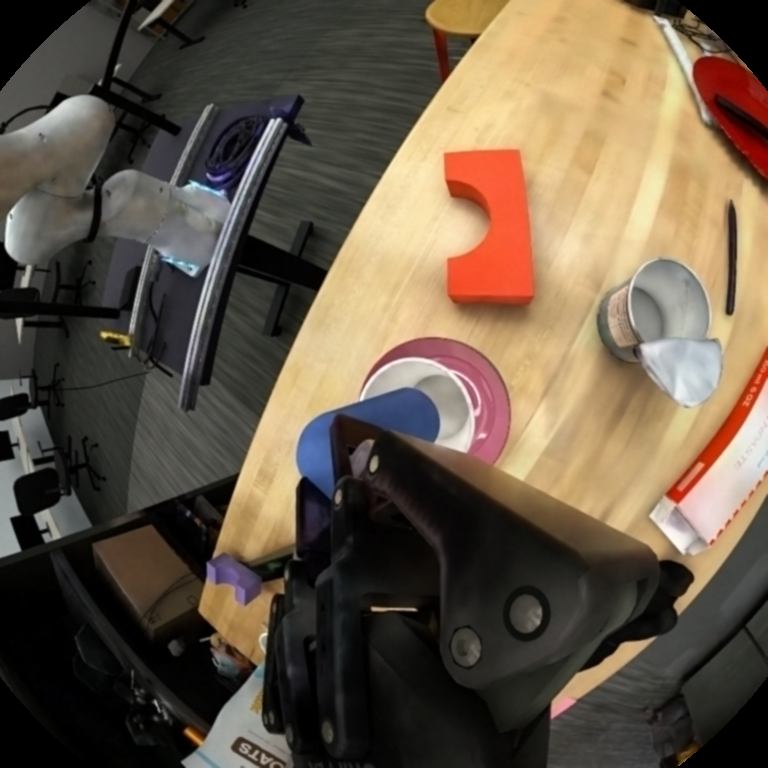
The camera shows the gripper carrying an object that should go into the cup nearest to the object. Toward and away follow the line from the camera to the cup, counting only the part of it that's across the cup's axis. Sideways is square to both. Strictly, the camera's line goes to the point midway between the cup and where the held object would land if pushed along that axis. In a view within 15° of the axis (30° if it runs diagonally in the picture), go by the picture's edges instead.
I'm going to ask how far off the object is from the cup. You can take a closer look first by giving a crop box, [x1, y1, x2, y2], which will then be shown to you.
[310, 320, 520, 530]
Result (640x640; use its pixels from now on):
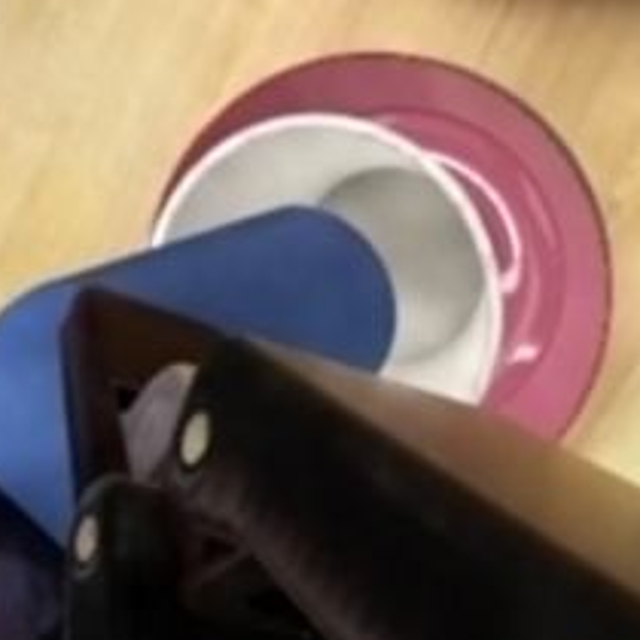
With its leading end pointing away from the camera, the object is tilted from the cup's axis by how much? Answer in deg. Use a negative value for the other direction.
-8
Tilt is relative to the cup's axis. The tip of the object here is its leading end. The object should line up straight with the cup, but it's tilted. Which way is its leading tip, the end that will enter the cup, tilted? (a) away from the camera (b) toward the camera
b
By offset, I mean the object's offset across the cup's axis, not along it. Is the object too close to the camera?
Yes.
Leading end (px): (300, 306)
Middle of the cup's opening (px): (313, 313)
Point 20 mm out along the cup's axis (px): (285, 330)
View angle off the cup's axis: 17 deg
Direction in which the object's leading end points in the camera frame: [0.45, -0.11, 0.88]
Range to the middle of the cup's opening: 20.8 cm
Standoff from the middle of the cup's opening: 1.18 cm
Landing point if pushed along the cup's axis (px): (316, 298)
